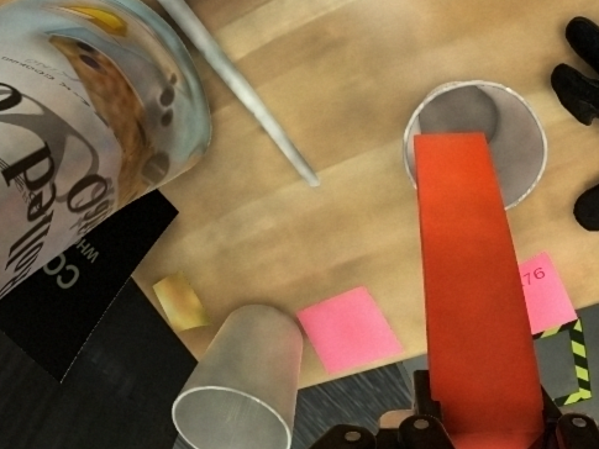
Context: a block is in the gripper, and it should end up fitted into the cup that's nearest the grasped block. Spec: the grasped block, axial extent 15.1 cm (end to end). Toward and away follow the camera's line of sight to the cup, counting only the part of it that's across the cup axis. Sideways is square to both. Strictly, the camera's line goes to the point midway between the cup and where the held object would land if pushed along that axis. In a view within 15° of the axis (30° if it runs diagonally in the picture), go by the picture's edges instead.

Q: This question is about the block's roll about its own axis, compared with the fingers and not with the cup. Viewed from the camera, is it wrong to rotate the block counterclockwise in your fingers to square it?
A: Yes
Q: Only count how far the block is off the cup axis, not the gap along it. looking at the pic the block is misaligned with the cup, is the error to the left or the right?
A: to the left
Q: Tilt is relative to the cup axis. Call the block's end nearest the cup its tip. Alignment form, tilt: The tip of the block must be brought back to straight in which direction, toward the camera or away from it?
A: The tip must be brought back 19° away from the camera.
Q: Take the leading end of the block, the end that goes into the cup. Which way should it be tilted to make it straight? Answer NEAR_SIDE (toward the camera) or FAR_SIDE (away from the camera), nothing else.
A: FAR_SIDE
